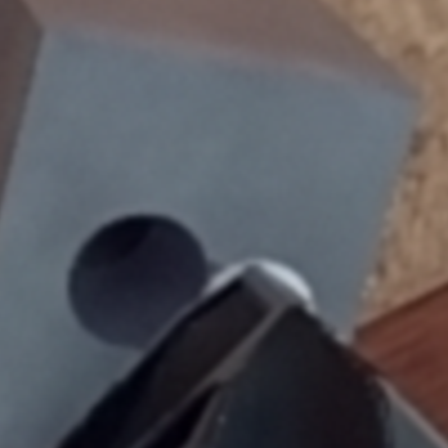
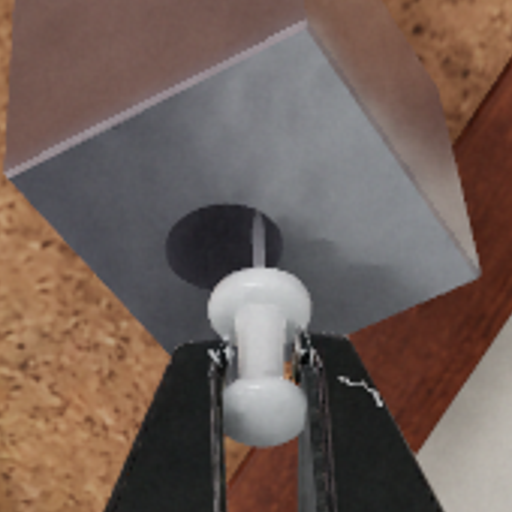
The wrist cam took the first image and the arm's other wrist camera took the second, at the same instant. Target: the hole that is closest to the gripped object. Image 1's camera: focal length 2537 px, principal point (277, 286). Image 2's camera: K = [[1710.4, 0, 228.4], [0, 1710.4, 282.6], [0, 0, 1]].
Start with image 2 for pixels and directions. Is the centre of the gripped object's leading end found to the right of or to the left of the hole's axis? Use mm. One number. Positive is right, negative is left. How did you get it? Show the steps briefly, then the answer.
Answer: Leading end at (257, 208), hole at (224, 248)
Gap along the axis ≈ 0.0 mm
Pushed straight in, it lands at (257, 208)
Its miss has a component of 37.0 px right
Scale that way ≈ 11.95 px/mm
Offset = 37.0 / 11.95 = 3.1 mm
Answer: +3.1
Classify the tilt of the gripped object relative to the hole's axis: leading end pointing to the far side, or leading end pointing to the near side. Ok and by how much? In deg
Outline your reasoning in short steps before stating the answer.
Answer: Leading end at (257, 208)
20 mm back along its center line: (261, 383)
If it were straight, that would be at (275, 387)
The difference has a component of 5.0 px to the near side
At about 9.06 px/mm, that's 5.0 / 9.06 = 0.6 mm
Its rear end leans asin(0.6 / 20) = 2° that way, so its leading end points to the far side
Answer: Far side, 2°
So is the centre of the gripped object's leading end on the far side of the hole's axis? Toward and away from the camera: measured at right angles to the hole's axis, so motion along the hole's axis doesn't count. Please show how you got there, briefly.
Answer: Image 2: leading end at (257, 208), hole at (224, 248)
Image 1: leading end at (209, 260), hole at (138, 281)
Let g be the gap along the axis, d the offset away from image 2's camera, and s the offset to the right in image 2
s ≈ 3.1 mm
In image 2 it looks -3.0 mm out along the axis: 0.68 g + 0.73 d - 0.01 s = -3.0
In image 1 it looks 4.9 mm across the axis (right is positive): -0.94 d + 0.34 s = 4.9
Solving: g = 0.0 mm, d = -4.1 mm
Answer: No
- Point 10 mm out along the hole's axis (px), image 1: (174, 339)
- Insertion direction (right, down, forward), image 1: [-0.29, -0.38, 0.88]
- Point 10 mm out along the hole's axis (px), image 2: (230, 332)
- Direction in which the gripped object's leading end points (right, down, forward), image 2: [0.00, -0.68, 0.73]
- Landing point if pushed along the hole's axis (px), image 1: (209, 259)
